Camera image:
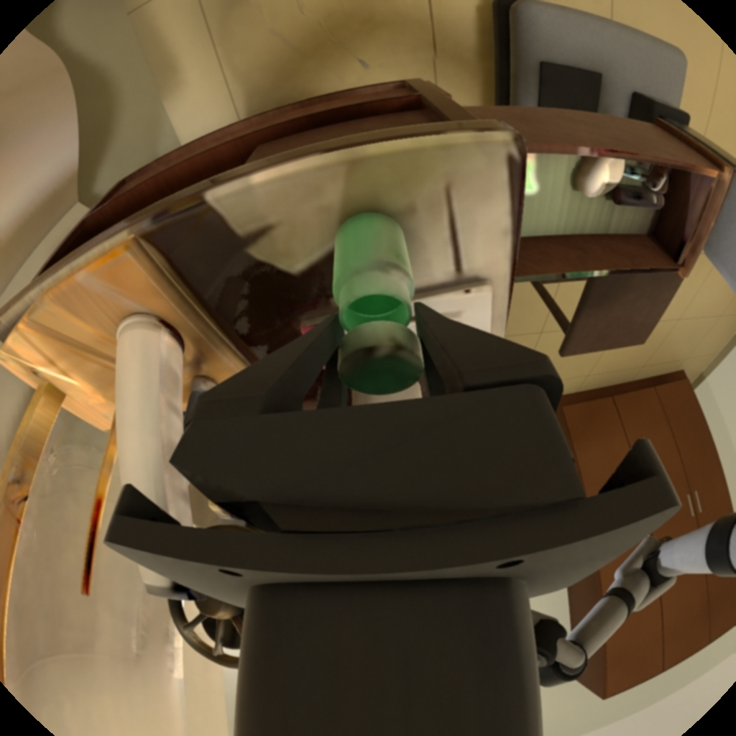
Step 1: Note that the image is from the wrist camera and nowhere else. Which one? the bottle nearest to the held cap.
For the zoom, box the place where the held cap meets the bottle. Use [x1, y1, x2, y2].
[300, 260, 440, 400]
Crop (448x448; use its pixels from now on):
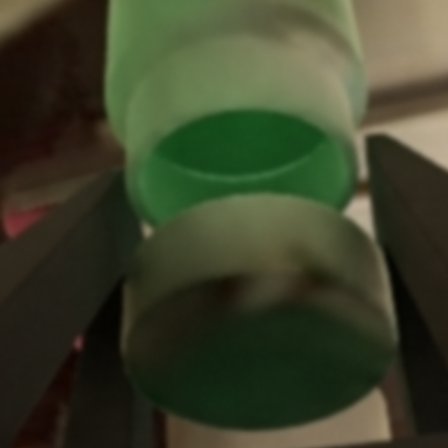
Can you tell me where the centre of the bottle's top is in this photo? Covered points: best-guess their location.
(243, 186)
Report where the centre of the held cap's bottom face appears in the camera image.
(256, 282)
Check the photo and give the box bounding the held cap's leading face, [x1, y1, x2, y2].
[125, 190, 384, 359]
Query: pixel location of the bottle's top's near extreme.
(236, 100)
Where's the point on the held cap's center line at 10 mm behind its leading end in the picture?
(260, 354)
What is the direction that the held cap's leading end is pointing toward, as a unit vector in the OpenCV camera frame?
[-0.02, -0.80, 0.60]
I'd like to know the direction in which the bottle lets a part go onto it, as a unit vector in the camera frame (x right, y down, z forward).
[-0.04, -0.83, 0.56]
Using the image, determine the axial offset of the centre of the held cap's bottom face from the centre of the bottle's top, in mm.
3 mm
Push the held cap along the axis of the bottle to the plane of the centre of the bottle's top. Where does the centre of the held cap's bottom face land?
(254, 259)
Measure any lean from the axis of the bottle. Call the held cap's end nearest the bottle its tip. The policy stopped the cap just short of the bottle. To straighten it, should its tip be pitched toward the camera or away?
Its tip should be pitched toward the camera.
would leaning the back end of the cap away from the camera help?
yes
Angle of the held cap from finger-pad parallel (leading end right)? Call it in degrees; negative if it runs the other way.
0
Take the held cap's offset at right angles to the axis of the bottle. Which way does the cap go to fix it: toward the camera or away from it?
Toward the camera, 12 mm.
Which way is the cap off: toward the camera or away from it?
Away from the camera, 12 mm.
